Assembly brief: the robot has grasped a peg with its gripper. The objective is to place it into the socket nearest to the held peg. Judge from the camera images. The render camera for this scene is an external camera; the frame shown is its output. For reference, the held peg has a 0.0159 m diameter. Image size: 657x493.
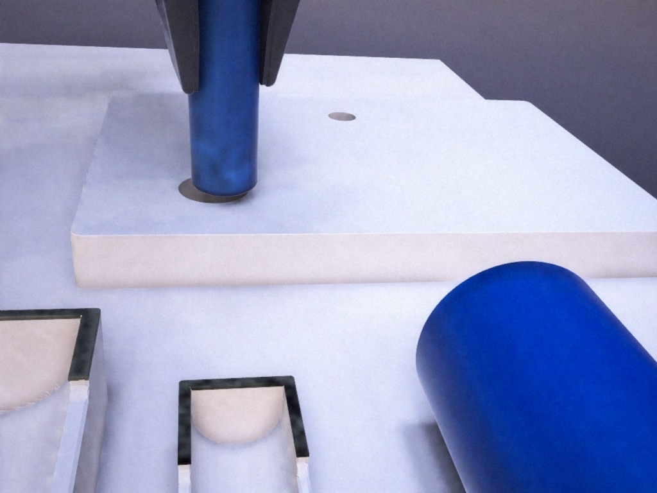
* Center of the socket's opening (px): (213, 188)
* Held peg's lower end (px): (224, 180)
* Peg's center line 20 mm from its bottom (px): (223, 104)
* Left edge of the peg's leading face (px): (191, 180)
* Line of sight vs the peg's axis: 59°
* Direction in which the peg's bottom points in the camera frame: [-0.07, 0.81, 0.59]
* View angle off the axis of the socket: 66°
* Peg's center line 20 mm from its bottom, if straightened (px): (225, 100)
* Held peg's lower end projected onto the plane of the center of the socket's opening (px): (224, 194)
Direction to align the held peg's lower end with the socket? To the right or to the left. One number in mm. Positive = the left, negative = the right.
+2.7
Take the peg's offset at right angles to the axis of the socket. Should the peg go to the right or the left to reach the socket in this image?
The left
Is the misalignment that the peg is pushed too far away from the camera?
No
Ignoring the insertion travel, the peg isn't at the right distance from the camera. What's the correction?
Move it farther from the camera.
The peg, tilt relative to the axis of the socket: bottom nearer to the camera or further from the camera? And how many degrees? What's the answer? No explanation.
8° further
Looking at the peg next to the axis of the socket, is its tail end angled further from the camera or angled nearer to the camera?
Nearer
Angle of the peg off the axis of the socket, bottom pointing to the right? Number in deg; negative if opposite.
+1
